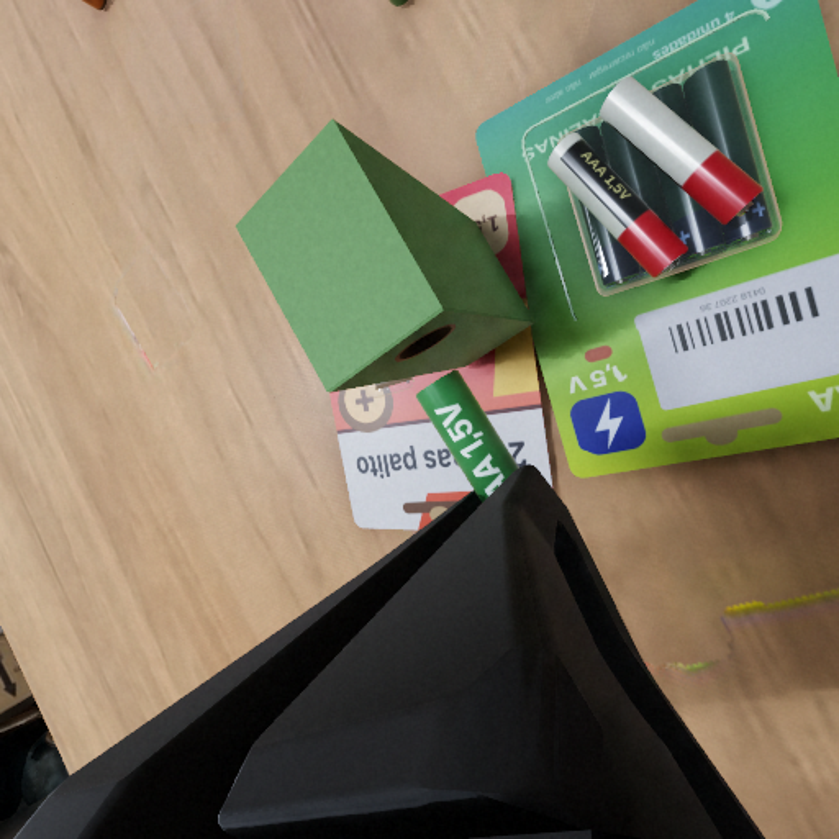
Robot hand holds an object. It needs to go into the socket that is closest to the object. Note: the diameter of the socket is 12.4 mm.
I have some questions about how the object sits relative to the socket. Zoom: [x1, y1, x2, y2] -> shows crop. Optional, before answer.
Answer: [270, 300, 550, 580]
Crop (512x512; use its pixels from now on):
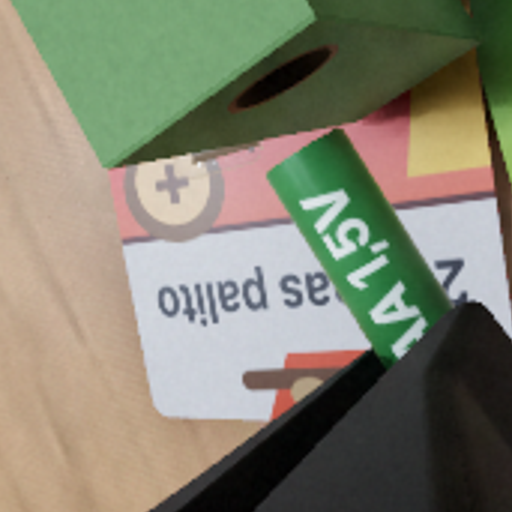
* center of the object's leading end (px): [301, 149]
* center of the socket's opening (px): [283, 79]
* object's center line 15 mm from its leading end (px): [372, 262]
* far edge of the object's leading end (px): [302, 150]
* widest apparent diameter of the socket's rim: 111 px
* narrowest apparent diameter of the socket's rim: 23 px
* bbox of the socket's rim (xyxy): [235, 48, 331, 108]
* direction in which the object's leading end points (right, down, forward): [-0.53, -0.85, -0.01]
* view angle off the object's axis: 88°
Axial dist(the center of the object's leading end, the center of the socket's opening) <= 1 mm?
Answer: no
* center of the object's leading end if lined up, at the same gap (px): [317, 139]
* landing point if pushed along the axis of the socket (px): [267, 89]
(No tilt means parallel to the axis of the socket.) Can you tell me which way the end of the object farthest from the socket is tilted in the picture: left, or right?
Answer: Right
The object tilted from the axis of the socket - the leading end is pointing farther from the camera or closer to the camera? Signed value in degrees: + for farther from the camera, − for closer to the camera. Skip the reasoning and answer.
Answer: -5
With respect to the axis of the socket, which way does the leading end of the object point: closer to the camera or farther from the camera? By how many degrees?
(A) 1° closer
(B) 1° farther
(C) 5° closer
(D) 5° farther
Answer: C
